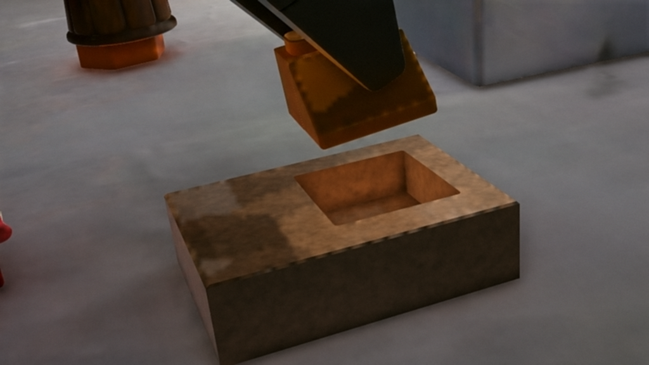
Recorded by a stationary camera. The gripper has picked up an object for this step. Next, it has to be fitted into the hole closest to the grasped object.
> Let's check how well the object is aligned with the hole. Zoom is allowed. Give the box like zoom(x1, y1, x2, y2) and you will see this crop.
zoom(180, 0, 510, 330)
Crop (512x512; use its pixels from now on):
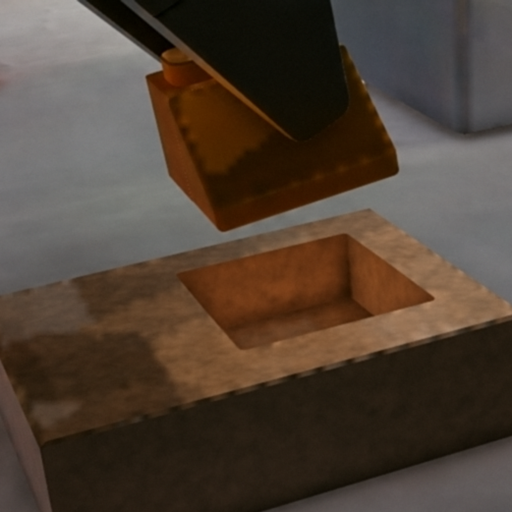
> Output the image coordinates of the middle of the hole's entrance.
(299, 286)
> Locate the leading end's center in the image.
(278, 175)
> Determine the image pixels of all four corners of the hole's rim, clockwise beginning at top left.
(173, 274), (347, 232), (437, 299), (240, 351)
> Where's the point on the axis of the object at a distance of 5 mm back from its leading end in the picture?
(272, 148)
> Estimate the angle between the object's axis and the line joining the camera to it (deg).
68
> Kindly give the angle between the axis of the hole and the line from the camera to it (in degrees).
65
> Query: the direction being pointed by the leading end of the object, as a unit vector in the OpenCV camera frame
[0.20, 0.87, 0.45]
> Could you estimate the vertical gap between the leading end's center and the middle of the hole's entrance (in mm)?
21
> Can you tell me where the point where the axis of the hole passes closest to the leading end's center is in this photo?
(289, 174)
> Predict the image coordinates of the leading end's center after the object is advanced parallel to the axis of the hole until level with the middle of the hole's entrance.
(288, 287)
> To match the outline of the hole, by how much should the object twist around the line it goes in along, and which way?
Anticlockwise, 2°.
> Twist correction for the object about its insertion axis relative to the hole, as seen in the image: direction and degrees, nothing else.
counterclockwise 2°
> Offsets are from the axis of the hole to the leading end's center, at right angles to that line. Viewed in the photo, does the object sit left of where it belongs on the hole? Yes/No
Yes
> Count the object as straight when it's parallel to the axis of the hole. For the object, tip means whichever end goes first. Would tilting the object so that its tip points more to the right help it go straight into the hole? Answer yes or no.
no
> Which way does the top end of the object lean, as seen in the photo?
Left
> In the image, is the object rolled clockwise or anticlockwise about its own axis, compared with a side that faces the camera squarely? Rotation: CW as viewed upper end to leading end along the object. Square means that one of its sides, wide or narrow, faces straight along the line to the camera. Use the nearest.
anticlockwise
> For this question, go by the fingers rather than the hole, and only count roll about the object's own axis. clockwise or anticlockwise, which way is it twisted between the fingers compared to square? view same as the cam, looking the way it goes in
clockwise
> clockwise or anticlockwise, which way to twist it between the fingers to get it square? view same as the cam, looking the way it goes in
anticlockwise
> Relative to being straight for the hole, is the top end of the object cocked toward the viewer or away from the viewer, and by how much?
Toward the viewer, 3°
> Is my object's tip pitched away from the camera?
Yes.
